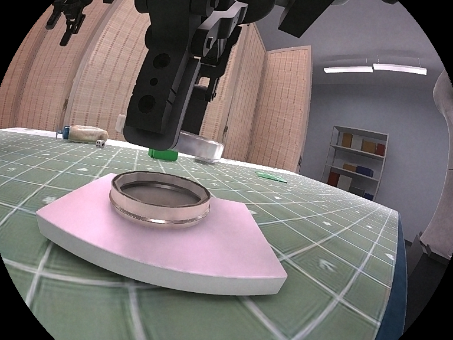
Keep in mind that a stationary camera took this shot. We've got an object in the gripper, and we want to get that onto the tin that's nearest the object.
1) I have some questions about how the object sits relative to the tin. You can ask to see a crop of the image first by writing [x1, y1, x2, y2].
[80, 70, 260, 250]
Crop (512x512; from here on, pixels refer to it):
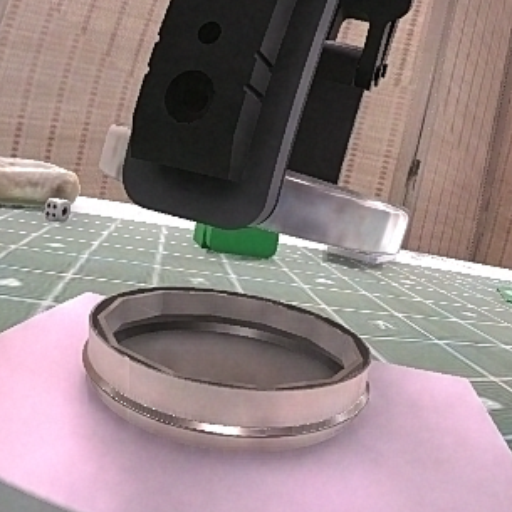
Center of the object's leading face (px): (250, 204)
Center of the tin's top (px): (231, 326)
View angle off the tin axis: 71.9 degrees
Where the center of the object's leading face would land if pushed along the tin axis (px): (230, 325)
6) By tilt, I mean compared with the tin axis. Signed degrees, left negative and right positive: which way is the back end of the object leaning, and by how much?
+5.2°
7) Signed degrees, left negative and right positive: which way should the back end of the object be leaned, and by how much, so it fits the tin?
-5.2°
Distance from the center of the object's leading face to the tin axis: 0.6 mm
